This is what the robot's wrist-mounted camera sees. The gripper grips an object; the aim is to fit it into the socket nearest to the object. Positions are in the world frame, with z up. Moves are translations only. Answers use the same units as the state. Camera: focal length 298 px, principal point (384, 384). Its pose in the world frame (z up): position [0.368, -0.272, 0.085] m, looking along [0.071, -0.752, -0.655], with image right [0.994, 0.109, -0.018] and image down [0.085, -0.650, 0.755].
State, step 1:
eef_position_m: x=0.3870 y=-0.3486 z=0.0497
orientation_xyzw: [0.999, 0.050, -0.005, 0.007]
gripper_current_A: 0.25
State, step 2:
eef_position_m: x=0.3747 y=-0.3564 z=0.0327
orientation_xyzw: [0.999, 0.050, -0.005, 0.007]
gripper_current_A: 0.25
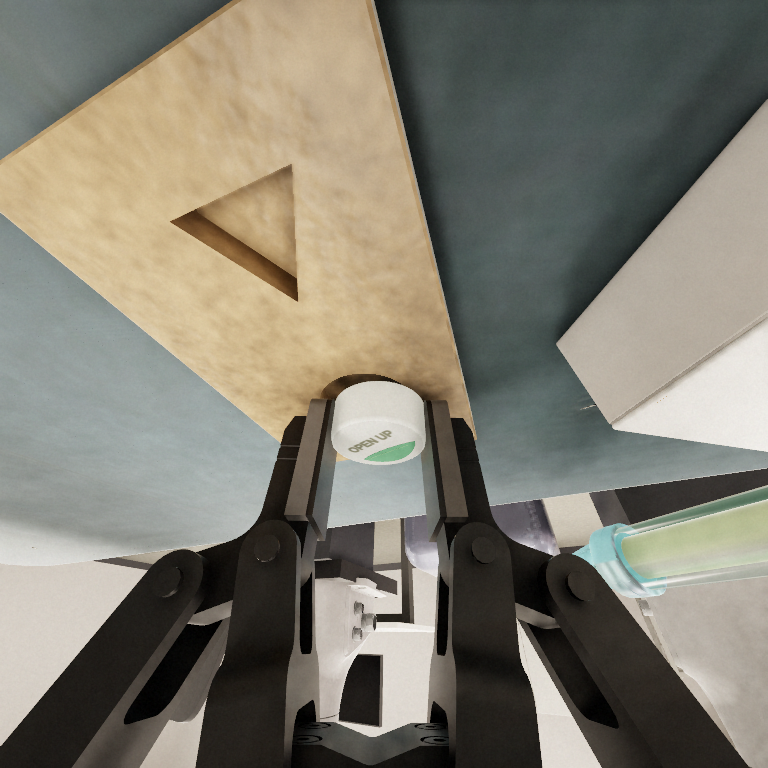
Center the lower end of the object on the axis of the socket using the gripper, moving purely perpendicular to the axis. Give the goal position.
x=0.3703 y=-0.3573 z=0.0327
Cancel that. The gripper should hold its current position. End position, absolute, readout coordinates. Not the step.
x=0.3747 y=-0.3564 z=0.0327
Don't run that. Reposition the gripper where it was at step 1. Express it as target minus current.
x=0.0123 y=0.0078 z=0.0170
